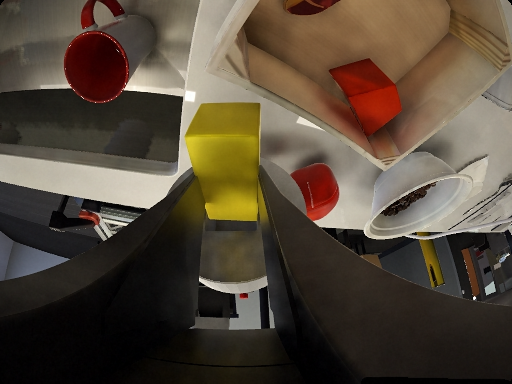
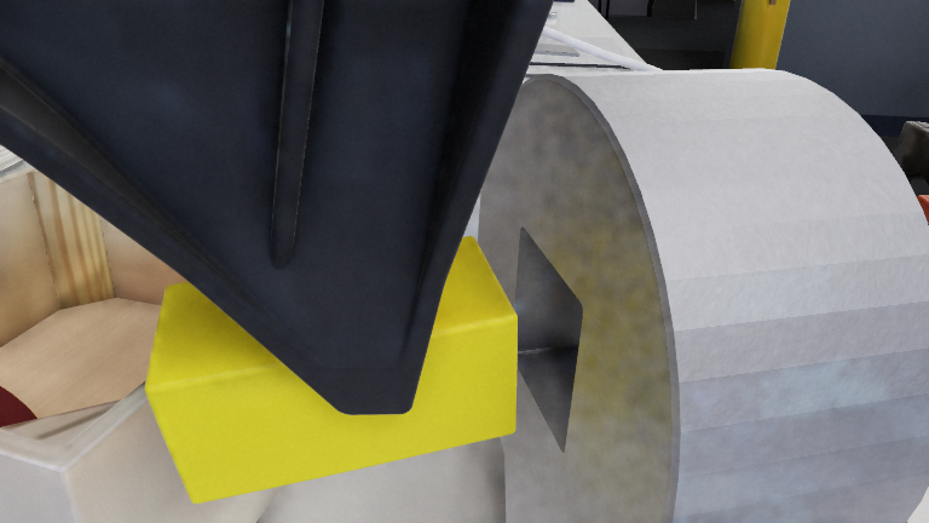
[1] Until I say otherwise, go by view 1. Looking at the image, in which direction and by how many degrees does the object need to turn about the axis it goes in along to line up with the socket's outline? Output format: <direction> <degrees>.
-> counterclockwise 4.1

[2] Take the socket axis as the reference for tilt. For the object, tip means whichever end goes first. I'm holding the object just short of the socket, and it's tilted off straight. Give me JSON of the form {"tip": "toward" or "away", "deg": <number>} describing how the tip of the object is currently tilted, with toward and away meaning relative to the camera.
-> {"tip": "toward", "deg": 4.9}

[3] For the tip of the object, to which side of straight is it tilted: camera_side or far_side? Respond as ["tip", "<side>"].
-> ["tip", "camera_side"]

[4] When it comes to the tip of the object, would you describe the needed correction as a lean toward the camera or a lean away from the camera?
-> Away

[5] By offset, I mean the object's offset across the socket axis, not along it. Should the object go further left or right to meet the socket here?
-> left

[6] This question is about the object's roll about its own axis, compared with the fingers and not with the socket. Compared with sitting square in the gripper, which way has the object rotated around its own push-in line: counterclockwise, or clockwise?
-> It has rotated clockwise, by 5.0 degrees.

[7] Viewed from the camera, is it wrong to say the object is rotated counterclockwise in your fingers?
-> Yes
